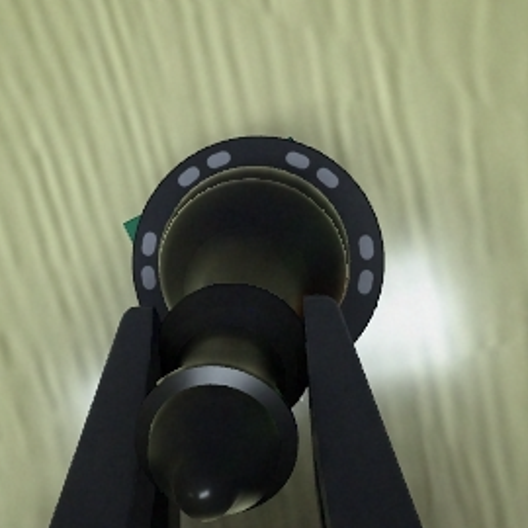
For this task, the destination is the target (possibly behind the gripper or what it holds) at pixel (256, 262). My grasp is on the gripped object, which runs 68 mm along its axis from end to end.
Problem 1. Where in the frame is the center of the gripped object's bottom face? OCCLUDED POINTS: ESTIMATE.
(254, 257)
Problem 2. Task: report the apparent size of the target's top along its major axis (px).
255 px
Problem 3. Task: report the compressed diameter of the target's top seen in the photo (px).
252 px
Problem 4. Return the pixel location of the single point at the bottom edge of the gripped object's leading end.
(256, 343)
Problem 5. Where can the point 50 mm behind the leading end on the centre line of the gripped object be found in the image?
(223, 403)
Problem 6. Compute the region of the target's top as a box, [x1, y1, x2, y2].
[130, 134, 386, 389]
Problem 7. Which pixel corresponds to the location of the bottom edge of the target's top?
(256, 389)
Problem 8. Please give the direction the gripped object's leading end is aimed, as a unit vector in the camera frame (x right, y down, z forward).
[0.14, -0.31, 0.94]
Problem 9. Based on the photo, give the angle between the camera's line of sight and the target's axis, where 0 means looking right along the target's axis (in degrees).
2°
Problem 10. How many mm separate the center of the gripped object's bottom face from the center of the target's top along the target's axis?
Unclear when looking along the axis: about 2 to 18 mm. A look from the side would help.
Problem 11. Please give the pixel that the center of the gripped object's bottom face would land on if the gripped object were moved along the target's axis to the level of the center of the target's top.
(255, 256)
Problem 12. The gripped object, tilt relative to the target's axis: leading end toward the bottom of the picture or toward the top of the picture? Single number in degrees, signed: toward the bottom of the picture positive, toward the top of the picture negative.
-16
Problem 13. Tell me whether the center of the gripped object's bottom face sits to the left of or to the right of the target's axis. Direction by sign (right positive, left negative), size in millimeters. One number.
-0.1
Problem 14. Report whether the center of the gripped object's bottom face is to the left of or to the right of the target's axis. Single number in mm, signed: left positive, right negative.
0.1
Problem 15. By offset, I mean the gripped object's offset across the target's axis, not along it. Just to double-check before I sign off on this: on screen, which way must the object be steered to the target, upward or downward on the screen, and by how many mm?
Downward, 0.9 mm
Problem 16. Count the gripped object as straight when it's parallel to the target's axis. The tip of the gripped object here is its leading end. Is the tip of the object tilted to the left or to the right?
The tip is tilted to the right.
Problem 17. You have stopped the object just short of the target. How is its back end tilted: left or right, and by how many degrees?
Left, 2°
